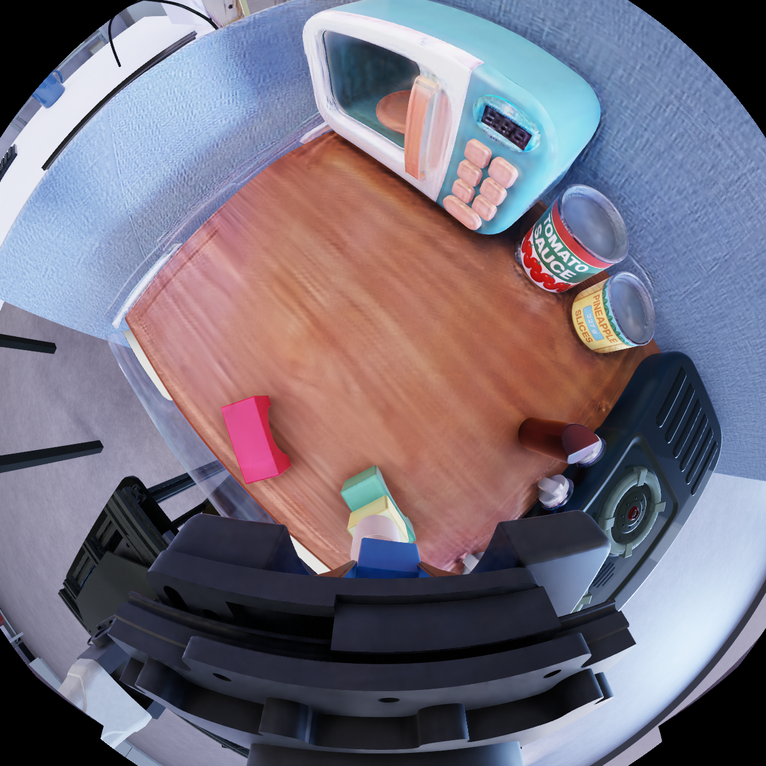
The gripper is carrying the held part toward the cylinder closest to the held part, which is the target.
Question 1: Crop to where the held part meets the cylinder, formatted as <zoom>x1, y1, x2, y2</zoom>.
<zoom>330, 500, 450, 620</zoom>
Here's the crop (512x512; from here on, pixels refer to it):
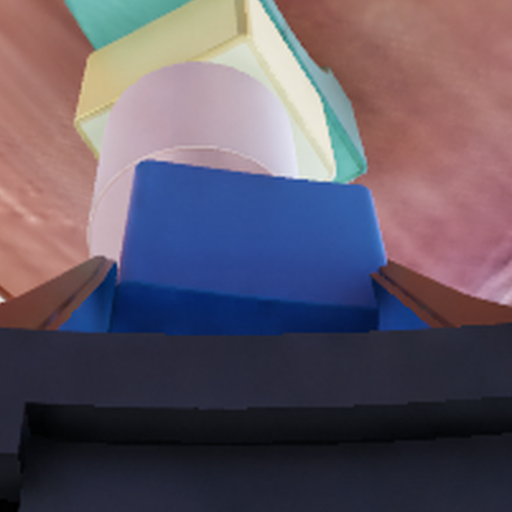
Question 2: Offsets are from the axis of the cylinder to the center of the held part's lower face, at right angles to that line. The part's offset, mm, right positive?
5 mm
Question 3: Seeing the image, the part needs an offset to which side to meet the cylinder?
The left
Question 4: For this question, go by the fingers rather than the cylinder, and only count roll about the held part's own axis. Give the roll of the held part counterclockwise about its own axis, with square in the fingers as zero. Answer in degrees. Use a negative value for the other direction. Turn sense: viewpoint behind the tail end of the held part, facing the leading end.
-9
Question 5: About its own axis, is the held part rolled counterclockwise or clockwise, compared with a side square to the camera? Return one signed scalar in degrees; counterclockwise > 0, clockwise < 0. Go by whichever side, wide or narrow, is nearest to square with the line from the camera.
-10
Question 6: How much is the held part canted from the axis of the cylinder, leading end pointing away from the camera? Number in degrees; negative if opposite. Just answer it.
-1
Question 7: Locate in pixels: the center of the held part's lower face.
(237, 269)
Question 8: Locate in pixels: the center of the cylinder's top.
(197, 241)
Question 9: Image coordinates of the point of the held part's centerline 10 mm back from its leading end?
(238, 312)
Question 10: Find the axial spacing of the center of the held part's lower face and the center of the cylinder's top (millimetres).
8 mm
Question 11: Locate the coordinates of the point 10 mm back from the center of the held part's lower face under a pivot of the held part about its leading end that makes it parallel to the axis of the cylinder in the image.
(239, 311)
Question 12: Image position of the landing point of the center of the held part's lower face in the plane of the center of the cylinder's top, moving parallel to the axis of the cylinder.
(235, 238)
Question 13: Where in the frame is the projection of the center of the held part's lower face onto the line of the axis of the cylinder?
(196, 272)
